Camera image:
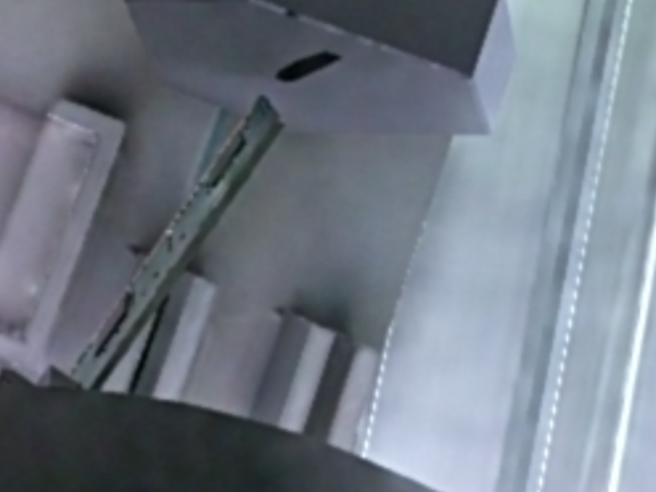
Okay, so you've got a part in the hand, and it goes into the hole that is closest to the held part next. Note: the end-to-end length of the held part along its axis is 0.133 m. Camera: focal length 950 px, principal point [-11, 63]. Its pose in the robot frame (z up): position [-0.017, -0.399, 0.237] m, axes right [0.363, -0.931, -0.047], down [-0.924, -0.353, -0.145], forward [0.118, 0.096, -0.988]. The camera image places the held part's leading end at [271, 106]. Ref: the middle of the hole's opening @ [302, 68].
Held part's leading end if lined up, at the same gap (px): [286, 112]

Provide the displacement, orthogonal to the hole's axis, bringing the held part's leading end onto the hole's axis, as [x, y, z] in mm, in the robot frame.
[0.0, -2.6, 0.2]

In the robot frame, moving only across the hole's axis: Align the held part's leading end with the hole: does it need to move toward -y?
Yes
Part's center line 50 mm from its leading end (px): [110, 340]

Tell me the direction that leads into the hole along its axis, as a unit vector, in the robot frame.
[1.00, 0.00, 0.00]

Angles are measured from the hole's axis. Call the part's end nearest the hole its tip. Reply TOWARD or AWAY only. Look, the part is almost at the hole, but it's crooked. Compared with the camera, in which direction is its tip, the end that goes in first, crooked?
TOWARD

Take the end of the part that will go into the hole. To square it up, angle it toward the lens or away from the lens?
Away from the lens

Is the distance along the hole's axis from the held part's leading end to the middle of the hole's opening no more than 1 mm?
No
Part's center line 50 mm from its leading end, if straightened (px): [169, 395]
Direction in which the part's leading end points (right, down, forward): [0.52, -0.84, -0.19]
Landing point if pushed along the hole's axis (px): [287, 62]
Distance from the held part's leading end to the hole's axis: 2.6 mm
